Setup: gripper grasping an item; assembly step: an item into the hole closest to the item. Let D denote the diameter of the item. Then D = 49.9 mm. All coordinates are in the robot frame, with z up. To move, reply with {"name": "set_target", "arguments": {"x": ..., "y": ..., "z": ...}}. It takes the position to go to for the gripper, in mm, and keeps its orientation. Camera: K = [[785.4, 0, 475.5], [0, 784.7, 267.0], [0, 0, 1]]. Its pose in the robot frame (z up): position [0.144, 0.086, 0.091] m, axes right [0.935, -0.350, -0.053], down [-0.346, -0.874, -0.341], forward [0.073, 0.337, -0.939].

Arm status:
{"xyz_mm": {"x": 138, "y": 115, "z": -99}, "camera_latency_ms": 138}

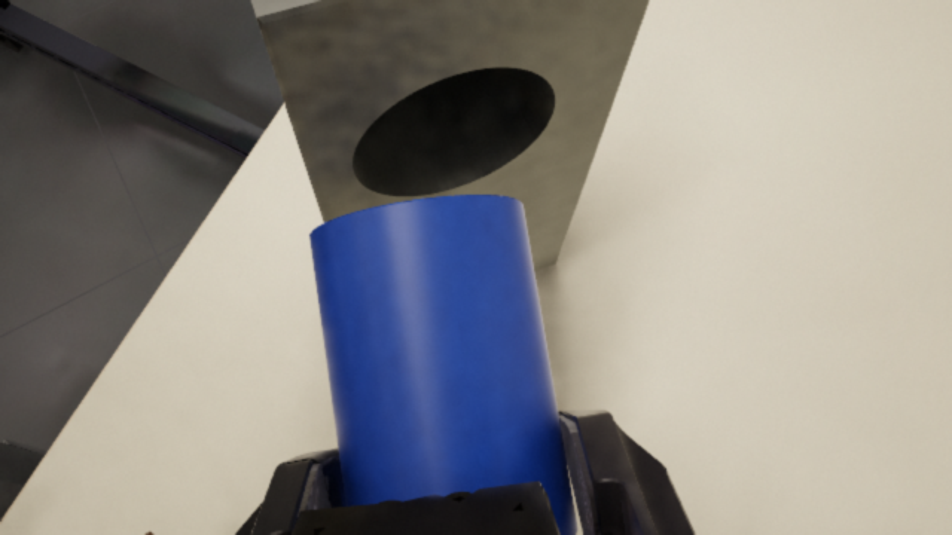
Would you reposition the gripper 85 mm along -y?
{"name": "set_target", "arguments": {"x": 138, "y": 30, "z": -99}}
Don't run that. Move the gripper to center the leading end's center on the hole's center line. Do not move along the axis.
{"name": "set_target", "arguments": {"x": 154, "y": 115, "z": -103}}
